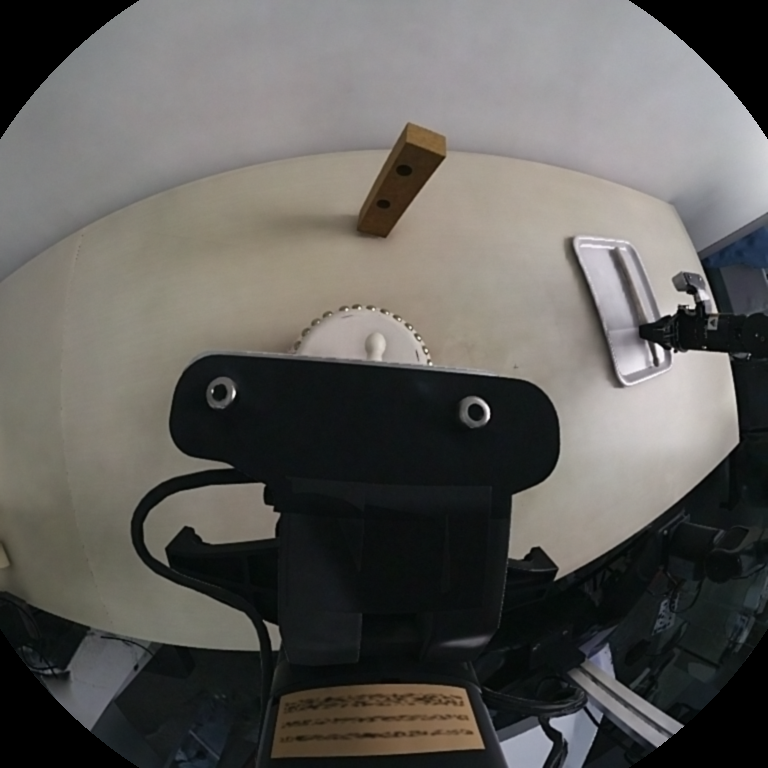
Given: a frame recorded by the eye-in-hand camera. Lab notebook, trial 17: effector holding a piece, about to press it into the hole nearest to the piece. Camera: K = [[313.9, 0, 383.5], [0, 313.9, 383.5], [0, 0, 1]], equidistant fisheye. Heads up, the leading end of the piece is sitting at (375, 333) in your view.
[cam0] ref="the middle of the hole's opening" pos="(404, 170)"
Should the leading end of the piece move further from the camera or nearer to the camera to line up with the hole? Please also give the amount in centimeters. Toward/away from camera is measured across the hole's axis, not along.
further, 0.6 cm
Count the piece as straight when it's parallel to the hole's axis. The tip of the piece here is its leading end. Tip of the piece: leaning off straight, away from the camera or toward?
Away
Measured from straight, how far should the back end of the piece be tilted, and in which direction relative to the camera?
11.9°, away from the camera
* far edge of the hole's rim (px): (403, 175)
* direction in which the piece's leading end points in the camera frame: [0.06, -0.93, 0.35]
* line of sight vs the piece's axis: 60.5°
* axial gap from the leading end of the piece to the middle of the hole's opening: 17.8 cm
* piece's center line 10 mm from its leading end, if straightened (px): (374, 346)
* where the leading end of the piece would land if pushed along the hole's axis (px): (394, 165)
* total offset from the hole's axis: 1.2 cm
